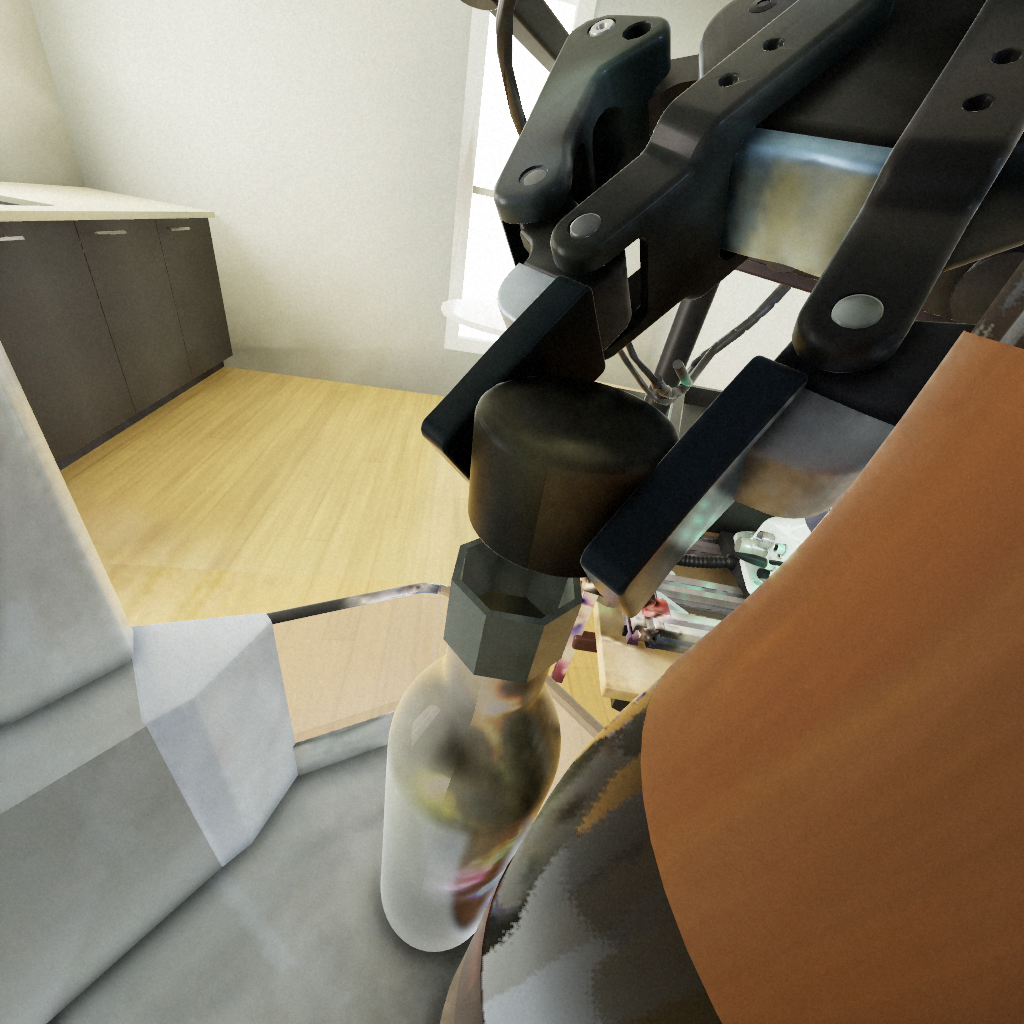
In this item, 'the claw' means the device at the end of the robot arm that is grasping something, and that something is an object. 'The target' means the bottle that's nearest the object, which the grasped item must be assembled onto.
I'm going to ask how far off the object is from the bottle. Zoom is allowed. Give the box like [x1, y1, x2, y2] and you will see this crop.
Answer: [320, 340, 680, 700]
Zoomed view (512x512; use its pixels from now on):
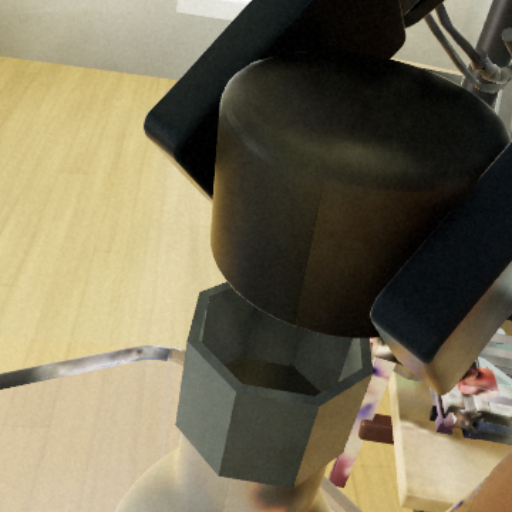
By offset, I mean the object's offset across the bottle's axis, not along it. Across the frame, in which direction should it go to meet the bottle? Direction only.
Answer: left
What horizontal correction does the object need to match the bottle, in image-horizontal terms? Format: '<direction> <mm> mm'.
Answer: left 4 mm
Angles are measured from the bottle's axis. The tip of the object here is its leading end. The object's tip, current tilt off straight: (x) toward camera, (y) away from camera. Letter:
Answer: y
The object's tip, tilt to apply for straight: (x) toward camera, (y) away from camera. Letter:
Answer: x
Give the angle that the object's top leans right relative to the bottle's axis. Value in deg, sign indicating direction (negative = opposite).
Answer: -1.9
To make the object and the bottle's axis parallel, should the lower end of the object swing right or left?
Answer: Left
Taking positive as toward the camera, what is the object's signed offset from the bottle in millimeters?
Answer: -3 mm
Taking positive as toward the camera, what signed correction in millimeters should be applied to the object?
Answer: +3 mm
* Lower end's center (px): [334, 249]
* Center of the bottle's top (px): [281, 330]
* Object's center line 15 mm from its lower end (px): [360, 145]
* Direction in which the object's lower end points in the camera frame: [-0.13, 0.77, 0.63]
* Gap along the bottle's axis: 1.2 cm
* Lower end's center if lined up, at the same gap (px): [300, 255]
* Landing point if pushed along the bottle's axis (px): [313, 322]
